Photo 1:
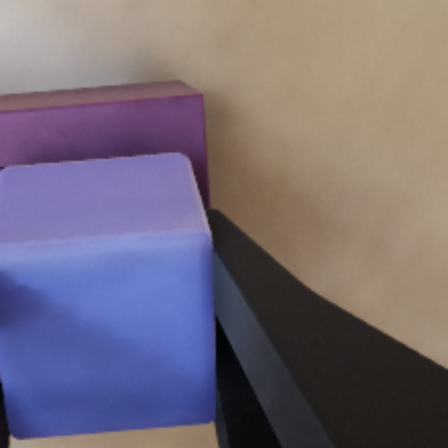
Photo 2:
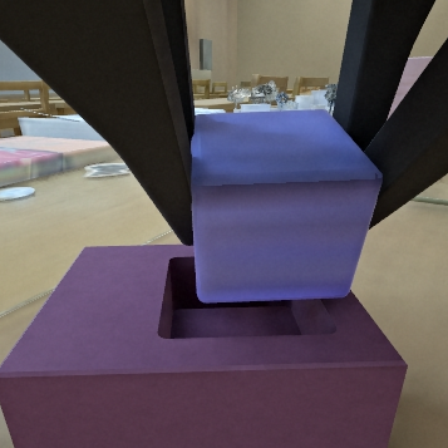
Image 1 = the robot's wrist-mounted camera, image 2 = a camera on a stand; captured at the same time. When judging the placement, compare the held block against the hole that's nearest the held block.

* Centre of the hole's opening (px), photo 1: (68, 263)
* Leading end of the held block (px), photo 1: (100, 244)
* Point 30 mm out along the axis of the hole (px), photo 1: (64, 327)
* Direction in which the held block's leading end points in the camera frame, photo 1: [-0.03, -0.41, 0.91]
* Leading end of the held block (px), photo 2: (262, 253)
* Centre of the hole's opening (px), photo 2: (238, 288)
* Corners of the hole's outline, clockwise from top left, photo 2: (169, 257), (294, 253), (340, 333), (156, 339)
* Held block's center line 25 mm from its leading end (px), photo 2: (271, 143)
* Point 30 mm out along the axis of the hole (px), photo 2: (241, 143)
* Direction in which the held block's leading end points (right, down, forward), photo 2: [0.03, 0.78, 0.62]
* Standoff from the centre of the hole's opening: 6.1 mm
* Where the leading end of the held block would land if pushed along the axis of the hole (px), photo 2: (260, 278)
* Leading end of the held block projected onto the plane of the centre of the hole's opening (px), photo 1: (99, 235)

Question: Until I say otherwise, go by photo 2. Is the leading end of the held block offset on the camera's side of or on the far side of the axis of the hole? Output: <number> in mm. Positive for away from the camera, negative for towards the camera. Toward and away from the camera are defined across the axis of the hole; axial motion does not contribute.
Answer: 5.0

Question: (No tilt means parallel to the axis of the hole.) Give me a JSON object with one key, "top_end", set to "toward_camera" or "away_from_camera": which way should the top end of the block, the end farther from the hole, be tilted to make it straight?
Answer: {"top_end": "away_from_camera"}

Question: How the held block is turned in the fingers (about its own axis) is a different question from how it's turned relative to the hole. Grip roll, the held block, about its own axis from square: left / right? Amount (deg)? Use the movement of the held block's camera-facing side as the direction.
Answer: Right, 1 deg

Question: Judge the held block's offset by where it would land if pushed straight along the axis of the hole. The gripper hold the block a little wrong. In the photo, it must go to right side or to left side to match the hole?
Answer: Left side

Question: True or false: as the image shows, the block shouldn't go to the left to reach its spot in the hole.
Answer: False

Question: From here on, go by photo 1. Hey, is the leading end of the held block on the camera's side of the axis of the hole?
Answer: Yes

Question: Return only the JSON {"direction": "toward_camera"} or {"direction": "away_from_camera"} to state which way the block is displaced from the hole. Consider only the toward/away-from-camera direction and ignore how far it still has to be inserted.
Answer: {"direction": "toward_camera"}

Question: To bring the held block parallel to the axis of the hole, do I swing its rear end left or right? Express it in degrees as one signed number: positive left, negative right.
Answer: 1

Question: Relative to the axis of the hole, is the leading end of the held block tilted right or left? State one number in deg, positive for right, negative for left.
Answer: -1
